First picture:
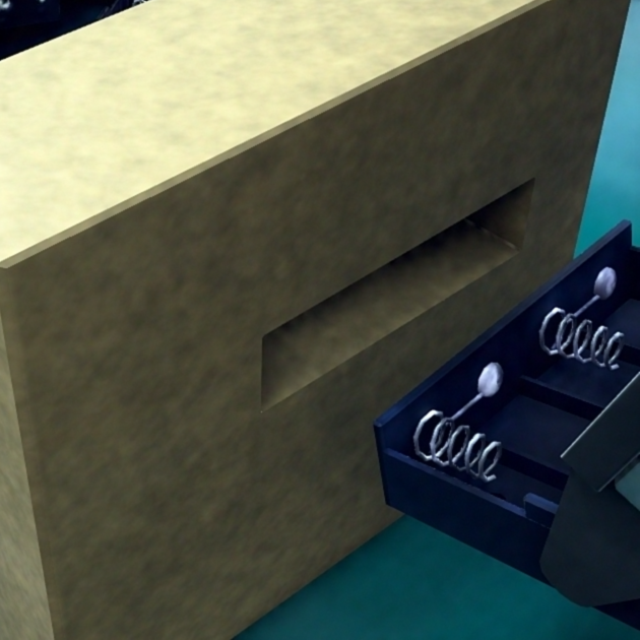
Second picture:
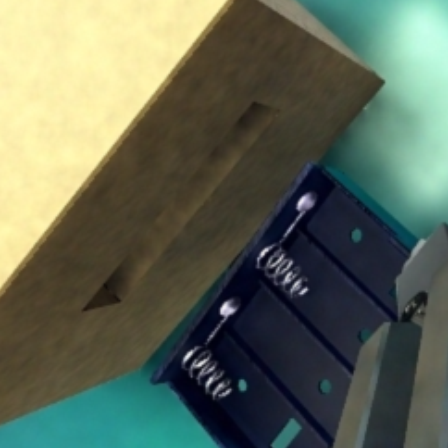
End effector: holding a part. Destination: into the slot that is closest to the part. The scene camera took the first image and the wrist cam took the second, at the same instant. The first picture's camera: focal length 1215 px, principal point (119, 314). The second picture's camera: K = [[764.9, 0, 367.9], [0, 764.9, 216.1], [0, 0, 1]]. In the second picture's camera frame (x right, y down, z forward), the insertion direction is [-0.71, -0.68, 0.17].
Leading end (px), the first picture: (506, 352)
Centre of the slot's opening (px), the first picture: (404, 289)
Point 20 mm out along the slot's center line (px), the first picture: (501, 350)
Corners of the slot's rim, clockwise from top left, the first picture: (262, 336), (535, 176), (521, 251), (260, 413)
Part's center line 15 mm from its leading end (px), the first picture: (595, 383)
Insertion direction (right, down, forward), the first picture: [-0.60, -0.48, 0.63]
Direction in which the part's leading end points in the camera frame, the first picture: [-0.62, -0.28, 0.73]
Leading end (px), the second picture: (243, 273)
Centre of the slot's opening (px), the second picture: (181, 209)
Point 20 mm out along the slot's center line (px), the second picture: (241, 269)
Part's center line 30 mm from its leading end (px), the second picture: (331, 365)
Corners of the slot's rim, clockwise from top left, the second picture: (253, 101), (281, 109), (120, 302), (80, 312)
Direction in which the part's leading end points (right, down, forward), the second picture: [-0.68, -0.62, 0.39]
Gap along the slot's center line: 21 mm
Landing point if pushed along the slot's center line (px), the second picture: (180, 210)
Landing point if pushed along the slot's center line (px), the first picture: (403, 287)

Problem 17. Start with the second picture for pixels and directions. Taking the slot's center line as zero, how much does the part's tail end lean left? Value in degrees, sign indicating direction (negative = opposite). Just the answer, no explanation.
1

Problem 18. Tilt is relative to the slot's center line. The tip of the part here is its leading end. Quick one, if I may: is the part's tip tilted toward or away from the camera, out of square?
Away

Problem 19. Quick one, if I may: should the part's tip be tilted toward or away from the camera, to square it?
Toward

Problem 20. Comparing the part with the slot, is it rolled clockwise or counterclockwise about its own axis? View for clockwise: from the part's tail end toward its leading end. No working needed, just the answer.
Counterclockwise
